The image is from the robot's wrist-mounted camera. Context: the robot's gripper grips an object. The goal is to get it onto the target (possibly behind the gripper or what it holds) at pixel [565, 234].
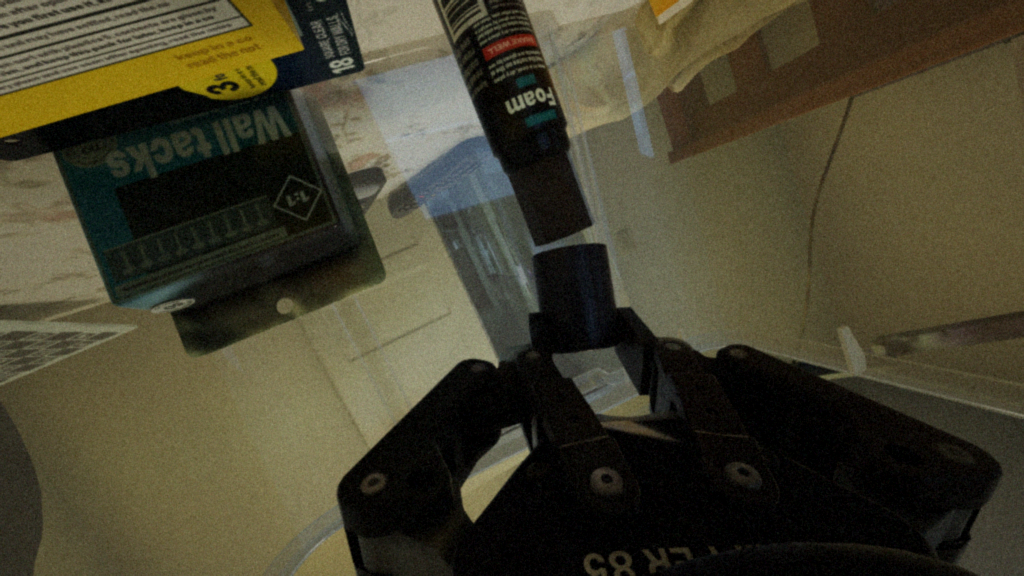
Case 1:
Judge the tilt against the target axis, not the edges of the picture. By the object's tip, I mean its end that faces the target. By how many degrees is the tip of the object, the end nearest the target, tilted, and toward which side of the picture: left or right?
12° to the right
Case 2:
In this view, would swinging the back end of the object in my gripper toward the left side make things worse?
Yes
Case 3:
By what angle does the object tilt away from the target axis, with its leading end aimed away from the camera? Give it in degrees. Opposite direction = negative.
16
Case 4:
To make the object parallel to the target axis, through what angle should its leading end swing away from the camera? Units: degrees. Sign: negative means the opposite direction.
-16
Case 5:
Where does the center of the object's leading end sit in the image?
(568, 252)
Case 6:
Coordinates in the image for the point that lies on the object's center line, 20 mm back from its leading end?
(574, 295)
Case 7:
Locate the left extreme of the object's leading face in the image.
(531, 258)
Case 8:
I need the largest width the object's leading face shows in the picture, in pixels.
77 px
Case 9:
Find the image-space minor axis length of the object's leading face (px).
12 px
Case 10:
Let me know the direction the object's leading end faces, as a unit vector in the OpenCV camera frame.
[-0.14, -0.99, 0.08]
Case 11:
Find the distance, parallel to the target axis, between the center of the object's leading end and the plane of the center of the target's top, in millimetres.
8 mm
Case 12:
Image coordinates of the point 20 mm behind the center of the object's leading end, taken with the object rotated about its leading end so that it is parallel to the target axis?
(583, 292)
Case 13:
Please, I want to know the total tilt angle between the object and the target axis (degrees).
20°
